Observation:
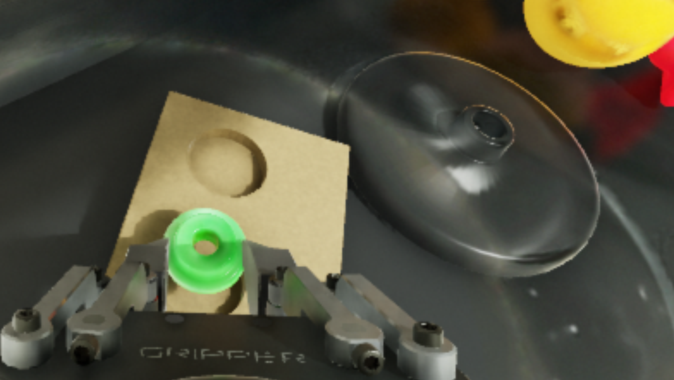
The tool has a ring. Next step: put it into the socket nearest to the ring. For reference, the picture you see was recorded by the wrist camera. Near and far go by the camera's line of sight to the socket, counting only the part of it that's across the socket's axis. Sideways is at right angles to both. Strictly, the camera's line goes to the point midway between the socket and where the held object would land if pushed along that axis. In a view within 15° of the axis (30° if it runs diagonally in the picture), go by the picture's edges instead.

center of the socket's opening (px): (201, 272)
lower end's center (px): (204, 252)
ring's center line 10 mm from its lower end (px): (205, 244)
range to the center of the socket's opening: 25.5 cm
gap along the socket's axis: 13 mm
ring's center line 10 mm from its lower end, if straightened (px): (209, 240)
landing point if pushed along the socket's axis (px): (197, 266)

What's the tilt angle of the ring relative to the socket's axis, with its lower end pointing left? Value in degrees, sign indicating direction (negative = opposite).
-6

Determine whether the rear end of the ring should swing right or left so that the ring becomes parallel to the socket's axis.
right

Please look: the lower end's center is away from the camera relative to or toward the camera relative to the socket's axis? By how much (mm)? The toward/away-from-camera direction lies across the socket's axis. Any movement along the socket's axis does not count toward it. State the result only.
away, 2 mm

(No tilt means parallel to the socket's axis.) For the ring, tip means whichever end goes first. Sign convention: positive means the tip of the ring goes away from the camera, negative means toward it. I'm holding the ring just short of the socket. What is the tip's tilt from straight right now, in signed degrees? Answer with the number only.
11

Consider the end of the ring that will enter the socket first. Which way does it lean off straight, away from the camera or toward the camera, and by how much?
Away from the camera, 11°
